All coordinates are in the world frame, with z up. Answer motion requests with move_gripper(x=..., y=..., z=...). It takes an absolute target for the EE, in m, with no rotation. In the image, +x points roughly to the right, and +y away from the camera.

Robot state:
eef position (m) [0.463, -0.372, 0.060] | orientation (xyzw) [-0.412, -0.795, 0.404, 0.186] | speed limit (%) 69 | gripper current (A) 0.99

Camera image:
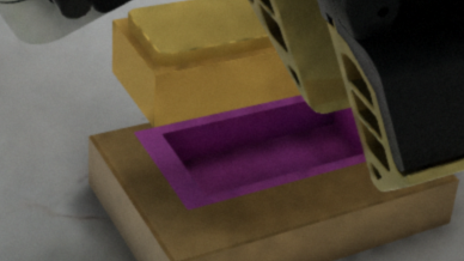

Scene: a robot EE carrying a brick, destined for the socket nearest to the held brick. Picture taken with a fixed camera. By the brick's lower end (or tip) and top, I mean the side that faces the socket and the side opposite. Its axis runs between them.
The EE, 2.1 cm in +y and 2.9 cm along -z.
move_gripper(x=0.463, y=-0.351, z=0.031)
